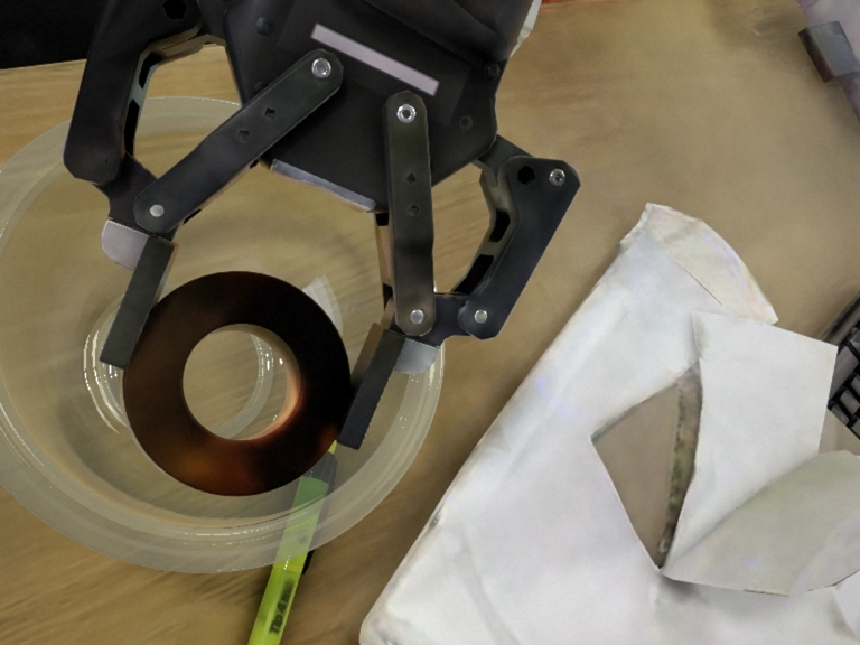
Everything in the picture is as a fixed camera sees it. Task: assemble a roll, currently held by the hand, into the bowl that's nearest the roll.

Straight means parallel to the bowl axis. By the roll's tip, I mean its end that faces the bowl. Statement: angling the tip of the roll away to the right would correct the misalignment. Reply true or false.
false
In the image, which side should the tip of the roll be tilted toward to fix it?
Left
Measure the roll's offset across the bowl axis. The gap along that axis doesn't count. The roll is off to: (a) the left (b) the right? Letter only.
a
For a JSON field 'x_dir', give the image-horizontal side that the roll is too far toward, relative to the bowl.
left
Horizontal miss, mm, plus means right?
-2 mm
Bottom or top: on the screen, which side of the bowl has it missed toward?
bottom
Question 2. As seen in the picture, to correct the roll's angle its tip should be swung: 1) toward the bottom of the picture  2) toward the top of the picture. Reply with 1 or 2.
1
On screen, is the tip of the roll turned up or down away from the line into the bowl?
up
